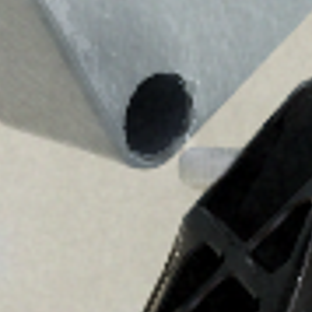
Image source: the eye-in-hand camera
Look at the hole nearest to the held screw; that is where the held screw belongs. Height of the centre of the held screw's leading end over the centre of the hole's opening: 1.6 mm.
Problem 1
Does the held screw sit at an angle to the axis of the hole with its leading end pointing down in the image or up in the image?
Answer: down
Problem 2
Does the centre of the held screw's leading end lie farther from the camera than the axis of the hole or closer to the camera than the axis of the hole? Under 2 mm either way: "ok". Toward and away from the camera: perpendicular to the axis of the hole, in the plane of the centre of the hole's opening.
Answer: farther
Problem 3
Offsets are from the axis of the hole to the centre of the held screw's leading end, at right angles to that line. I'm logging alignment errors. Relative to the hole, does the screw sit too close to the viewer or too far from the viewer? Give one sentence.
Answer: It sits too far from the viewer.
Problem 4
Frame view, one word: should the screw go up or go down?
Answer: up
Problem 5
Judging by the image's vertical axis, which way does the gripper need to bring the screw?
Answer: Up
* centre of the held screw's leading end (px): (188, 167)
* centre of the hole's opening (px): (158, 115)
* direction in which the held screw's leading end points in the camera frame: [-0.79, -0.05, 0.62]
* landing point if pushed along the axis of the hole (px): (176, 162)
